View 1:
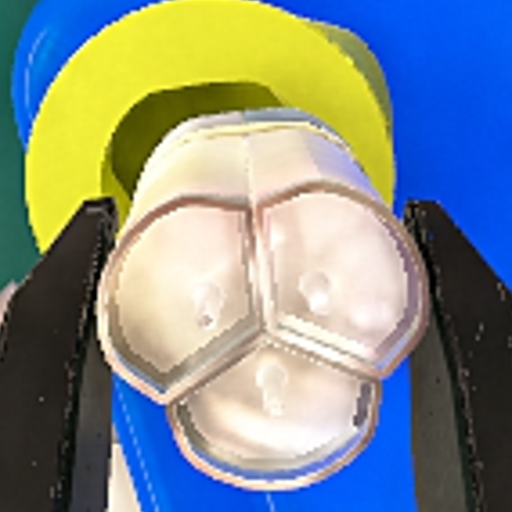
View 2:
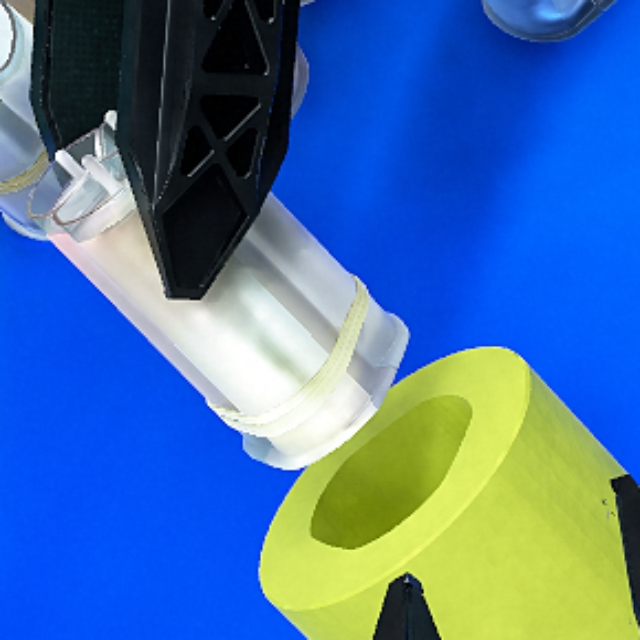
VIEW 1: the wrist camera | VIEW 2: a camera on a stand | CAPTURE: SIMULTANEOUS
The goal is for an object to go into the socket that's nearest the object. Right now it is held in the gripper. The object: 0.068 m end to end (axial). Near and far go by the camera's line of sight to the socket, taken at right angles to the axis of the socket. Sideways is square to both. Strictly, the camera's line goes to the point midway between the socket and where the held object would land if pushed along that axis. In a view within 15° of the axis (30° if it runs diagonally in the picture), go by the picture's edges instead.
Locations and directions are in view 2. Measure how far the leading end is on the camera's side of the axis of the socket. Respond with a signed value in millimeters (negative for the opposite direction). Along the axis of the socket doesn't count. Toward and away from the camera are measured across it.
-5.9

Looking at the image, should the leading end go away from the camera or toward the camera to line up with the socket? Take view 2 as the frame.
toward

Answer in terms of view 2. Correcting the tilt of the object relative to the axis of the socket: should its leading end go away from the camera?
no

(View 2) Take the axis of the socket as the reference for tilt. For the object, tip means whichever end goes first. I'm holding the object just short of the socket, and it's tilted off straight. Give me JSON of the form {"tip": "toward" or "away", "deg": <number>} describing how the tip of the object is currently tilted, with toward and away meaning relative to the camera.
{"tip": "away", "deg": 4.0}
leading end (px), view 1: (253, 218)
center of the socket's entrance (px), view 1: (213, 185)
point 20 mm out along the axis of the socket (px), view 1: (220, 205)
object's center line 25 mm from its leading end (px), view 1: (257, 252)
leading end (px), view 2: (328, 394)
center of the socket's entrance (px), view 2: (390, 473)
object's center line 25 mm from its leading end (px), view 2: (242, 305)
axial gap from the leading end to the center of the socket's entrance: 17.7 mm
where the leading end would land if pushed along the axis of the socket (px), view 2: (389, 457)
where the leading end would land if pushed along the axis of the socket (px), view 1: (245, 199)
